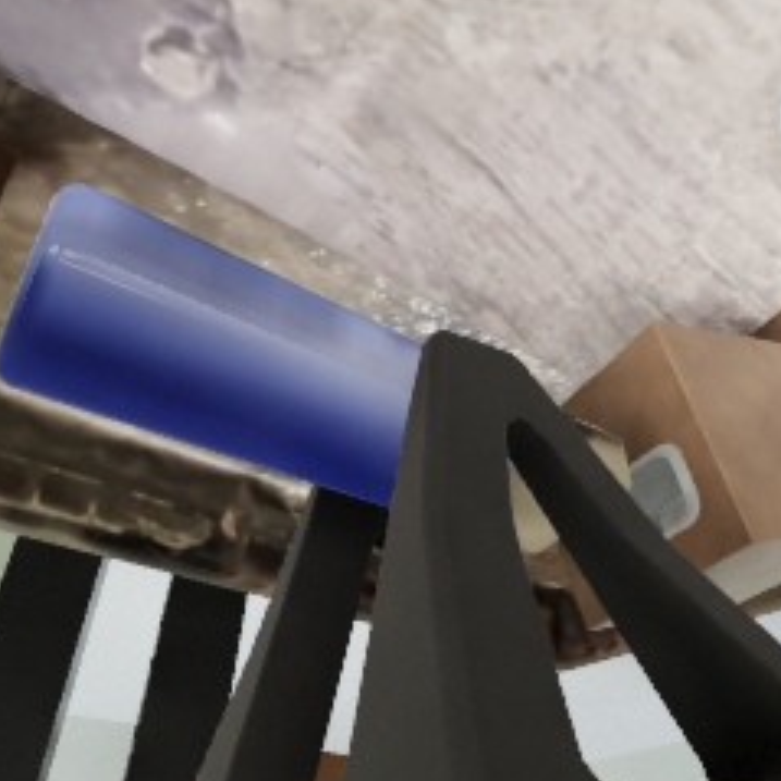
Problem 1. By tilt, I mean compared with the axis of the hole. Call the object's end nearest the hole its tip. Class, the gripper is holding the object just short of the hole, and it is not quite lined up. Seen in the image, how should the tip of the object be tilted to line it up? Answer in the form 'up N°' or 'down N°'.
up 18°
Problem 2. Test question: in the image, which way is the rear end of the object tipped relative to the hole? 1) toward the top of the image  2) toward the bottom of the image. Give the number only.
1
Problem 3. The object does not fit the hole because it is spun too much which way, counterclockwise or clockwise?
counterclockwise
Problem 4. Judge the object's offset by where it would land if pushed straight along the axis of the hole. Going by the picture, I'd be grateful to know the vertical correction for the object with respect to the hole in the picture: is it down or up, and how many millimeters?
Down, 3.1 mm
